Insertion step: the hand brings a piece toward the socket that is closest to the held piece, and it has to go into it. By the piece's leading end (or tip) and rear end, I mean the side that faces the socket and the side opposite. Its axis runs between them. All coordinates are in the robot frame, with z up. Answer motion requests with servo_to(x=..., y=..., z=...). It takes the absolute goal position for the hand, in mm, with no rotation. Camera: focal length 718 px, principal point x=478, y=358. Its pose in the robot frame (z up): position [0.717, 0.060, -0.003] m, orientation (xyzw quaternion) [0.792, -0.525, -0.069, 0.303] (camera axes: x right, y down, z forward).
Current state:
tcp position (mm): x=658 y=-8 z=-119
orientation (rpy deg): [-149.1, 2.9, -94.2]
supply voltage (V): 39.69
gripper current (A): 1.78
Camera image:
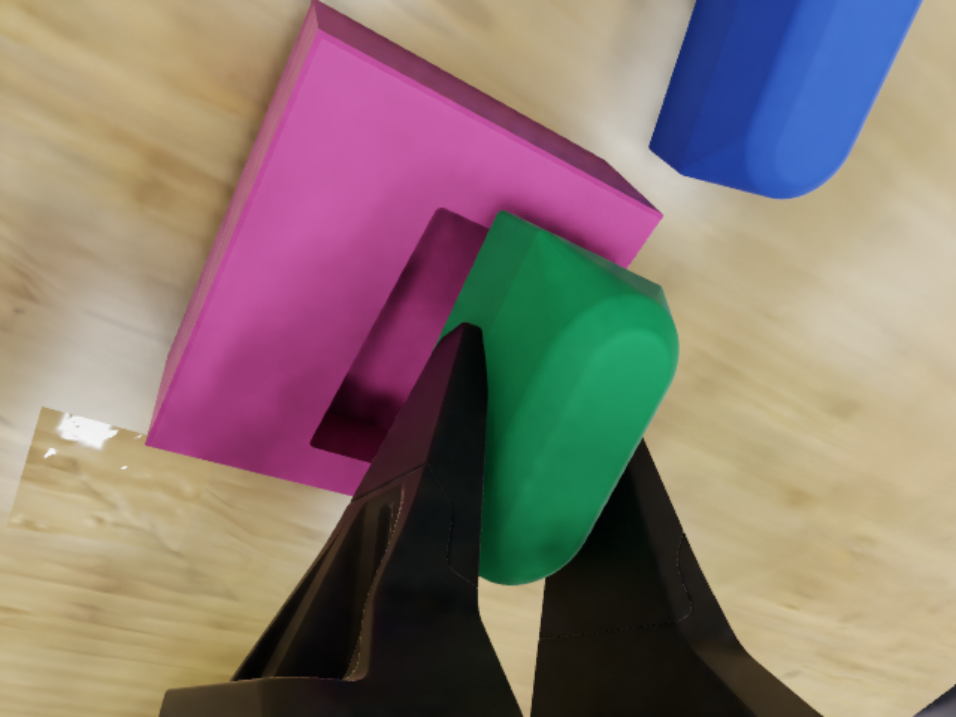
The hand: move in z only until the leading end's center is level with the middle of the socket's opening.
servo_to(x=658, y=-8, z=-129)
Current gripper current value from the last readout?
1.78 A
